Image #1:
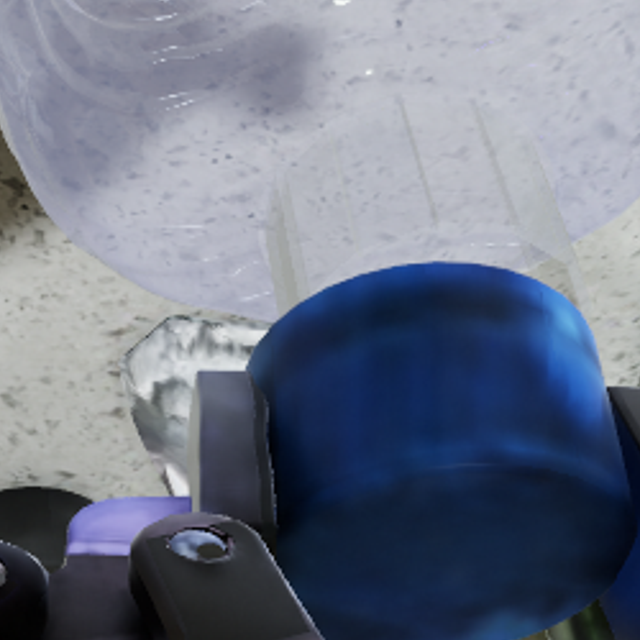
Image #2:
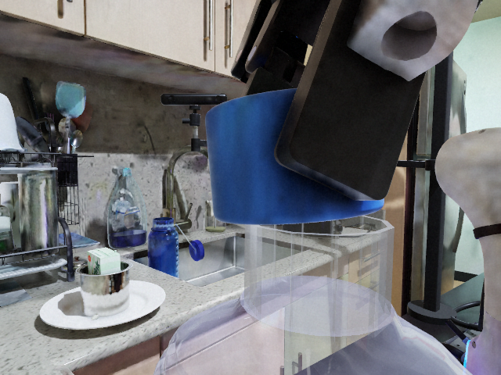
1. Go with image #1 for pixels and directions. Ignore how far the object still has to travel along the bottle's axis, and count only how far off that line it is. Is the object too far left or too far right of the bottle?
left
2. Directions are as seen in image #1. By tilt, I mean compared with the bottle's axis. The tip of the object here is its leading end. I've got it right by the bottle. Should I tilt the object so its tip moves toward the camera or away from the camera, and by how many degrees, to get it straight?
Tip away from the camera, 3.2°
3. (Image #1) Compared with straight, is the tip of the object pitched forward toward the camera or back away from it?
The tip is pitched forward toward the camera.
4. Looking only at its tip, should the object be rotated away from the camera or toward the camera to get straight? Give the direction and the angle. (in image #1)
Away from the camera, 3.2°
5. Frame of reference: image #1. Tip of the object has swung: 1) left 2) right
2
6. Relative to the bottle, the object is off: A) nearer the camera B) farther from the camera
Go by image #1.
B
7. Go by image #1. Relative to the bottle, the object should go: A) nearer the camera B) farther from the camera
A
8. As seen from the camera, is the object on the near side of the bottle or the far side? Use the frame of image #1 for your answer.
far
